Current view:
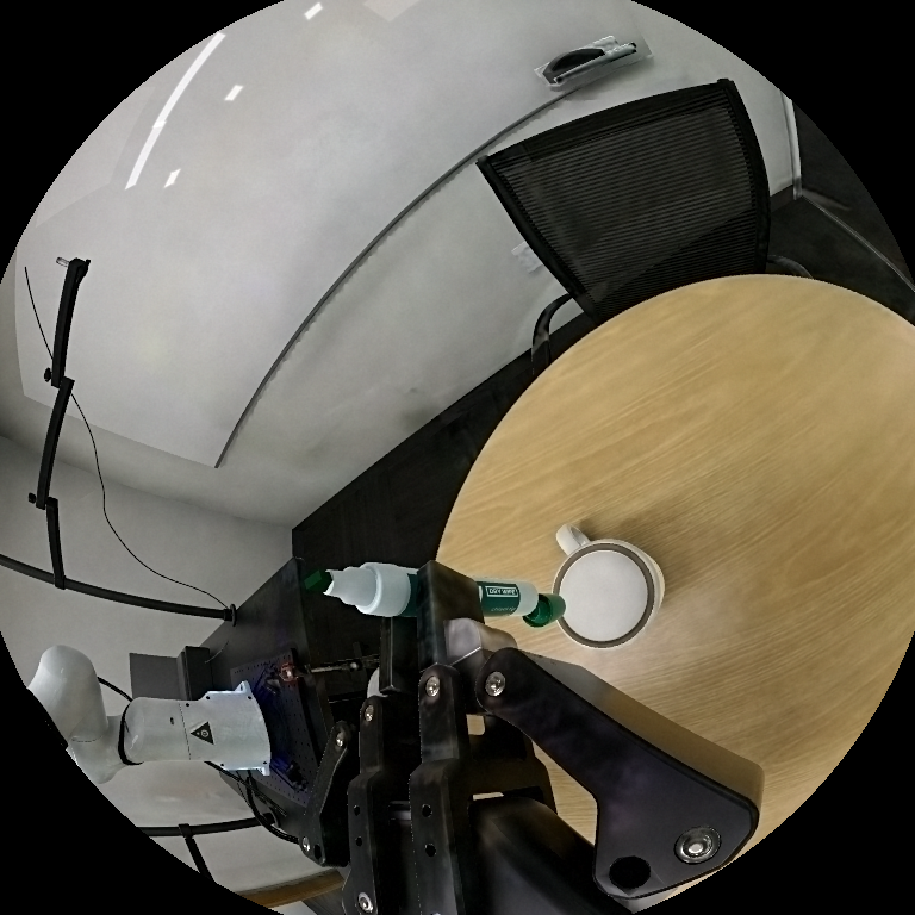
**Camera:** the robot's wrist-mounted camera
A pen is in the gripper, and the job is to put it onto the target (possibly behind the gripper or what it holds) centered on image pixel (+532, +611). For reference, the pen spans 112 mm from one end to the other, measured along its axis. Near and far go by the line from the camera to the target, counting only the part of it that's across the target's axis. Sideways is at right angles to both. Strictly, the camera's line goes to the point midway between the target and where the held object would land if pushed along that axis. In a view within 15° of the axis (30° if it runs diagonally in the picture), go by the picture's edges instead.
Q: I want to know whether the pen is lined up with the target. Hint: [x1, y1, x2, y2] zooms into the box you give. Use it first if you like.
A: [450, 530, 570, 650]
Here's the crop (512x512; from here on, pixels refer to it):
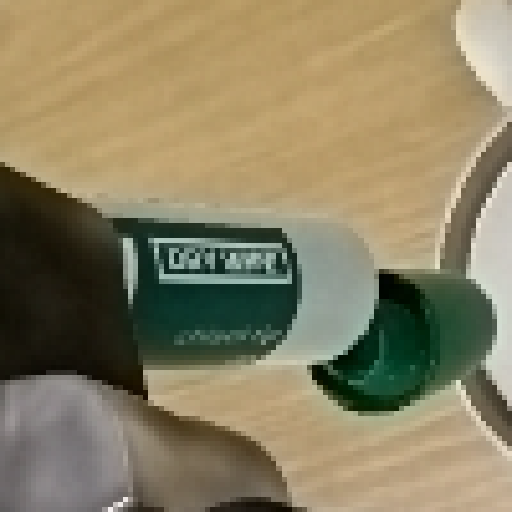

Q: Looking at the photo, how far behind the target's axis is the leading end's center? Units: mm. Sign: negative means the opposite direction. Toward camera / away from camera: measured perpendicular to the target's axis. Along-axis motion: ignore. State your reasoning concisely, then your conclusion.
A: Leading end at [311, 288], target at [351, 346]
Gap along the axis ≈ 5.1 mm
Pushed straight on, it lands at [331, 285]
Its miss has a component of 10.5 px away from the viewer
Scale that way ≈ 7.42 px/mm
Offset = 10.5 / 7.42 = 1.4 mm
So: 1.4

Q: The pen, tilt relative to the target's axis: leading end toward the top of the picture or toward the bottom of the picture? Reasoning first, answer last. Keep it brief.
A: Leading end at [311, 288]
30 mm back along its center line: [163, 286]
If it were straight, that would be at [169, 304]
The difference has a component of 18.8 px toward the top of the picture
At about 9.55 px/mm, that's 18.8 / 9.55 = 2.0 mm
Its tail end leans asin(2.0 / 30) = 4° that way, so its leading end points toward the bottom of the picture
So: Down

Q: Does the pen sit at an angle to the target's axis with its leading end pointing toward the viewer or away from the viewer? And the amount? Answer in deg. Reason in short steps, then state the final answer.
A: Leading end at [311, 288]
30 mm back along its center line: [163, 286]
If it were straight, that would be at [169, 304]
The difference has a component of 4.0 px away from the viewer
At about 8.26 px/mm, that's 4.0 / 8.26 = 0.5 mm
Its tail end leans asin(0.5 / 30) = 1° that way, so its leading end points toward the viewer
So: Toward, 1°

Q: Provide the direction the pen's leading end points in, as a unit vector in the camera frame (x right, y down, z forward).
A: [0.65, 0.34, 0.68]

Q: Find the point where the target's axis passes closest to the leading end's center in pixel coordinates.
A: [331, 351]
